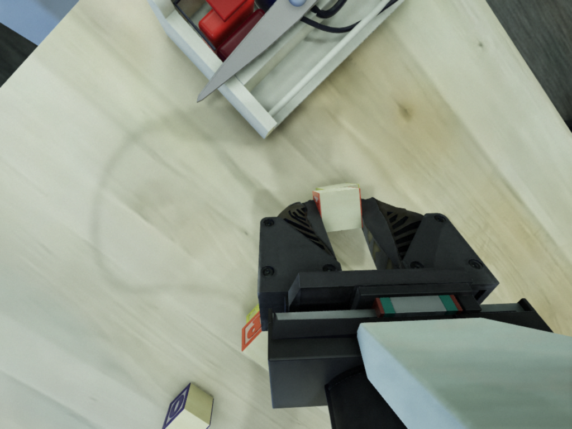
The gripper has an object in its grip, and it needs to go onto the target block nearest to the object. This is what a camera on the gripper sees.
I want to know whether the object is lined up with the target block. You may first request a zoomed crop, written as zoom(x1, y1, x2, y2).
zoom(270, 140, 390, 260)
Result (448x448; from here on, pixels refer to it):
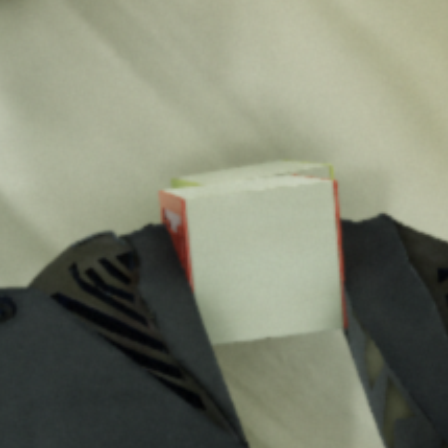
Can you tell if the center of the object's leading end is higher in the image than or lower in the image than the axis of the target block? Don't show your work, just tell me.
lower
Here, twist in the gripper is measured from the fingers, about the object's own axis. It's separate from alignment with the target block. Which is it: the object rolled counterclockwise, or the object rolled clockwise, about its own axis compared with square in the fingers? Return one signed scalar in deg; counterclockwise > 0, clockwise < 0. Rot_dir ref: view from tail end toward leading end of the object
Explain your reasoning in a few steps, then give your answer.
Across its leading end, its midline runs from [225, 182] to [237, 311]
Square in the fingers, that would run from [232, 181] to [231, 312]
So it's rolled about 6° counterclockwise
Answer: 6
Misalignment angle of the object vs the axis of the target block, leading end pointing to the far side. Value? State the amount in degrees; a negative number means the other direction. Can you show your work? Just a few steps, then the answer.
If it were straight, the object would be seen about 20° from end-on
It's seen about 14° from end-on
Its tail end leans 20 - 14 = 6° to the near side, so its leading end points to the far side
Answer: 6
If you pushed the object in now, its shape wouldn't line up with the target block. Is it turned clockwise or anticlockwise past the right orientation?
It's turned clockwise past it.
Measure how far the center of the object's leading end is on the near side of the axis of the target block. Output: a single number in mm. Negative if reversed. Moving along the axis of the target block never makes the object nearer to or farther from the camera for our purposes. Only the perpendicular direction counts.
10.4
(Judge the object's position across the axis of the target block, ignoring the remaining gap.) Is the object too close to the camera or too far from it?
Too close
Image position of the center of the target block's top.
[276, 238]
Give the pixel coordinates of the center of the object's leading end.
[231, 247]
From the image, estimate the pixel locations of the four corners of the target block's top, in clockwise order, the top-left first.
[204, 185], [333, 163], [345, 289], [220, 313]
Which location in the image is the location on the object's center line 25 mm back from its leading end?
[260, 261]
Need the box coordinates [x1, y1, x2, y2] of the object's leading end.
[158, 174, 303, 319]
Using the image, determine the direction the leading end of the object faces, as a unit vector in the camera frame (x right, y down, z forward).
[-0.05, -0.14, 0.99]
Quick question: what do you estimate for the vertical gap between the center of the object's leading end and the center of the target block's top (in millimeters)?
2.8 mm
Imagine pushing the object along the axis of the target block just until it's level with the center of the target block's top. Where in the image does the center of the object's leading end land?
[227, 246]
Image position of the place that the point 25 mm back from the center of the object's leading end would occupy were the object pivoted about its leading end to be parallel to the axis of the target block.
[273, 263]
